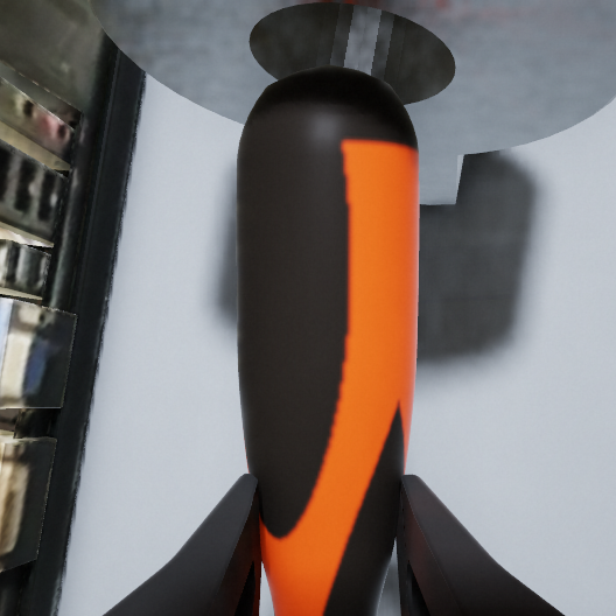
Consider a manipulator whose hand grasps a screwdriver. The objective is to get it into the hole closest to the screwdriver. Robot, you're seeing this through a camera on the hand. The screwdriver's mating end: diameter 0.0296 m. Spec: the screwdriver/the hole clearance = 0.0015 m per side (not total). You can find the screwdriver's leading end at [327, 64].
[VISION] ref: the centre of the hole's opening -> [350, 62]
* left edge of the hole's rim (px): [249, 44]
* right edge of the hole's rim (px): [452, 79]
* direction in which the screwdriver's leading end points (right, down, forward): [-0.01, -0.99, -0.17]
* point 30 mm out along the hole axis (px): [318, 247]
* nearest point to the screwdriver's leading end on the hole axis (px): [349, 68]

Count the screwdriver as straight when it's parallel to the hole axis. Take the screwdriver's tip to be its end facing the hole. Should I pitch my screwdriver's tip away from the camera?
Yes.

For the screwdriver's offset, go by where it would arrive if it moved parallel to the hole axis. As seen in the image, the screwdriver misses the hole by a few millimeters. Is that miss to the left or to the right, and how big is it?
To the left, 4 mm

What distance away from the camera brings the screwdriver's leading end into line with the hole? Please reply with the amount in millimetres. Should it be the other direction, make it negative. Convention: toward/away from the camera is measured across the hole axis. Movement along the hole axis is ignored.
0
